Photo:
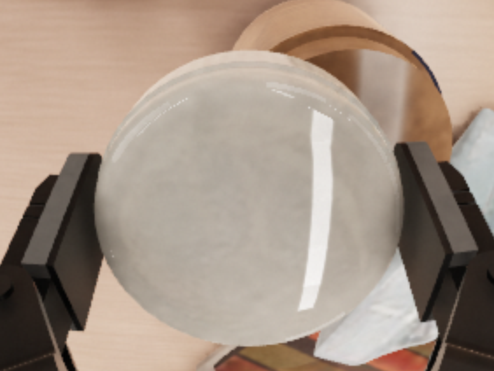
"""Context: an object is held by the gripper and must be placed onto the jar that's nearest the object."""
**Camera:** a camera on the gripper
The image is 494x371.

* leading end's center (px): (248, 187)
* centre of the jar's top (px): (347, 159)
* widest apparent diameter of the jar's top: 225 px
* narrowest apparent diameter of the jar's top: 194 px
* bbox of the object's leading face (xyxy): [112, 50, 385, 296]
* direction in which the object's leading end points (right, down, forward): [0.02, -0.22, 0.98]
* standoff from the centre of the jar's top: 9.3 mm
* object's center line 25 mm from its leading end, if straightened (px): (251, 248)
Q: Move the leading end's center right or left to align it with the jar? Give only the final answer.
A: right
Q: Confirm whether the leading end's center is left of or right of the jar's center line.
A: left
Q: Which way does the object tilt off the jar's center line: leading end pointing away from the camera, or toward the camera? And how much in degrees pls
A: away, 6 degrees
